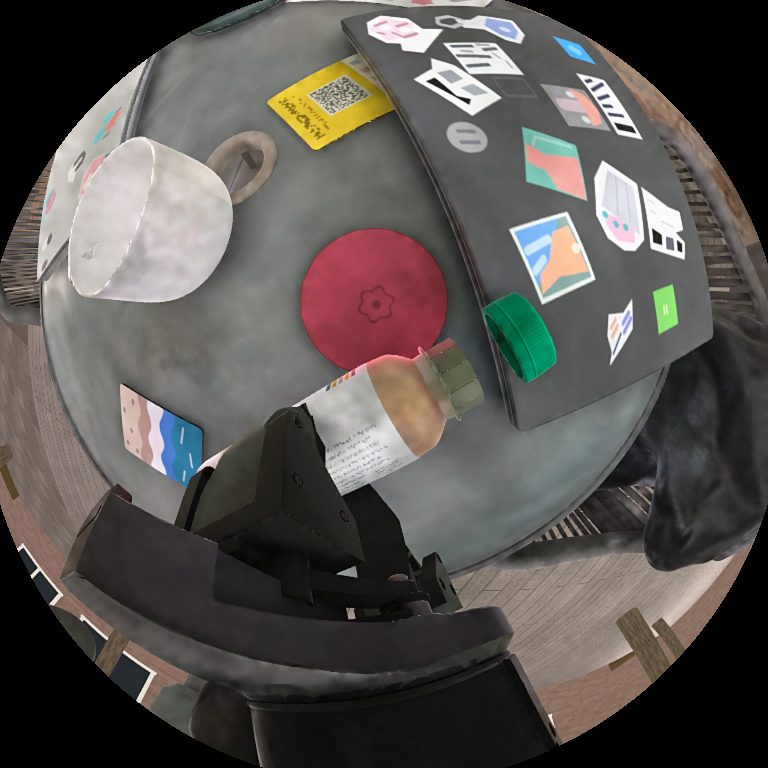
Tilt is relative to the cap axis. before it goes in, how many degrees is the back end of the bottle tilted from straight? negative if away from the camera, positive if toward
+10°
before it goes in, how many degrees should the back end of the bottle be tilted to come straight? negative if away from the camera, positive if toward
-10°
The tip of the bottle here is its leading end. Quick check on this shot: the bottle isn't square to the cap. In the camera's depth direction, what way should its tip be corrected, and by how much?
Toward the camera, 10°
